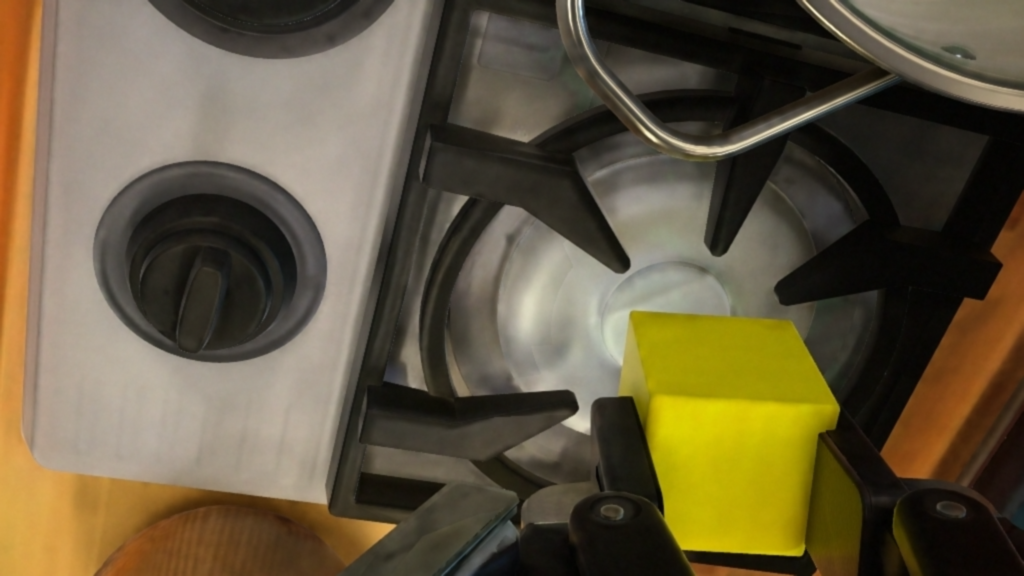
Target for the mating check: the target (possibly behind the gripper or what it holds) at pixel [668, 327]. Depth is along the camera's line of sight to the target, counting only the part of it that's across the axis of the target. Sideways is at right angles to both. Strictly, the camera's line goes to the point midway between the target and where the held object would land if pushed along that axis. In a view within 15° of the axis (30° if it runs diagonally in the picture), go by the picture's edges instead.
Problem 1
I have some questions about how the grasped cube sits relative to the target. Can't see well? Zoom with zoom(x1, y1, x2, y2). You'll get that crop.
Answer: zoom(300, 26, 850, 576)
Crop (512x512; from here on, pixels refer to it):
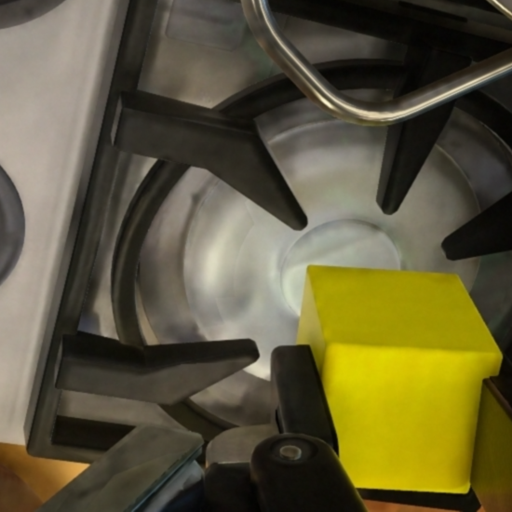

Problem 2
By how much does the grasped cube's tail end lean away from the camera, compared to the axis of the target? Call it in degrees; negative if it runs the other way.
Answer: -6

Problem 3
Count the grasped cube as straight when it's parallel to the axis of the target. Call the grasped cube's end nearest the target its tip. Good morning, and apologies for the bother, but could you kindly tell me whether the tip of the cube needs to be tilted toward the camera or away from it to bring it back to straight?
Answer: Toward

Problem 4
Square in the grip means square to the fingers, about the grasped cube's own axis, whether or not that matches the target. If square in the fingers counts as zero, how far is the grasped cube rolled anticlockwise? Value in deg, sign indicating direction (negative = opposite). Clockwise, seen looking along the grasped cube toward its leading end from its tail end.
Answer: -5

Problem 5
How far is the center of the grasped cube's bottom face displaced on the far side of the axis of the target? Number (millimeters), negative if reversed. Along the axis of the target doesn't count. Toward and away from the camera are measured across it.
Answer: -18.6

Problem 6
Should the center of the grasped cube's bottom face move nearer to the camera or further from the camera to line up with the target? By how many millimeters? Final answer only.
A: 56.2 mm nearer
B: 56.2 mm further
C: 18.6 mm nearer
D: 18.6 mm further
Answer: D

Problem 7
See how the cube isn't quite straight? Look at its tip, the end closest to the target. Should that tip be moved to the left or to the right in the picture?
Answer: Left

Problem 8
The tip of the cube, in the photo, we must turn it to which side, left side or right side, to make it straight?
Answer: left

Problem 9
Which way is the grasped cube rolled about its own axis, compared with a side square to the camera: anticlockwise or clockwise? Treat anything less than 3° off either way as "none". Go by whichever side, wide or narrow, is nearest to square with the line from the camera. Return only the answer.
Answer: Clockwise
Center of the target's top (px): [343, 280]
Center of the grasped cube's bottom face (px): [370, 333]
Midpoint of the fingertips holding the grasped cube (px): [383, 385]
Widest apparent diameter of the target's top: 117 px
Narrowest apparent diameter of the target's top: 96 px
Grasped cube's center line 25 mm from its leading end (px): [396, 408]
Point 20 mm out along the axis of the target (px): [365, 324]
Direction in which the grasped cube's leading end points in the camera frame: [0.00, -0.43, 0.90]

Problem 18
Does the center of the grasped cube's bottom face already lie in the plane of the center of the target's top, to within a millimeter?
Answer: No
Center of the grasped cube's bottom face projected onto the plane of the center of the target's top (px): [315, 223]
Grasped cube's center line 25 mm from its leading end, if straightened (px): [411, 414]
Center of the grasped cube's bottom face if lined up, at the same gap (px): [402, 397]
